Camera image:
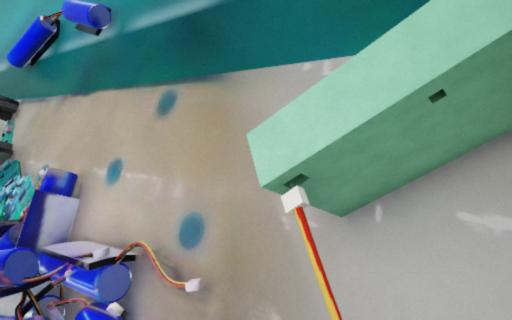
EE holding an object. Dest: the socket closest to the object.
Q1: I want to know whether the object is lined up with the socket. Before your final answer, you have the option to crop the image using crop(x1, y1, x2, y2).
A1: crop(210, 130, 400, 320)
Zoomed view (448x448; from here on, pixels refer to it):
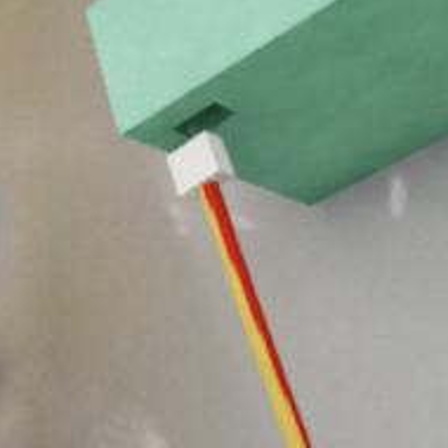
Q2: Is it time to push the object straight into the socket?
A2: No. Swing the object's rear end 7° away from the camera, pivoting on its leading end. Roll it 3° clockwise, as seen from its rear end. Shift the object 1.9 mm right and 2.6 mm away from the camera. Then push it straight in.
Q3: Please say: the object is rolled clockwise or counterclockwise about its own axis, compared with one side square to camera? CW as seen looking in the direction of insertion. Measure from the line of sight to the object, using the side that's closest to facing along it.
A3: Counterclockwise
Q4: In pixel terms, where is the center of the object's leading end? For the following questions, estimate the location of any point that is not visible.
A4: (195, 147)
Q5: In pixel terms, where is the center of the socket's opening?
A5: (204, 121)
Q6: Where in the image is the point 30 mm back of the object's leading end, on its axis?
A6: (271, 418)
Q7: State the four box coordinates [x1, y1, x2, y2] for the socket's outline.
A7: [171, 103, 234, 137]
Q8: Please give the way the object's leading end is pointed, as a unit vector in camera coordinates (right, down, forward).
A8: [-0.17, -0.76, 0.63]
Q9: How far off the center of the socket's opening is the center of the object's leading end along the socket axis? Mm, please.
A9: 4.0 mm
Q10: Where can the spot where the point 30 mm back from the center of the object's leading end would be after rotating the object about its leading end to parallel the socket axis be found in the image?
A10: (283, 425)
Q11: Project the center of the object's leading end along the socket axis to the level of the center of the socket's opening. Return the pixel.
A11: (185, 115)
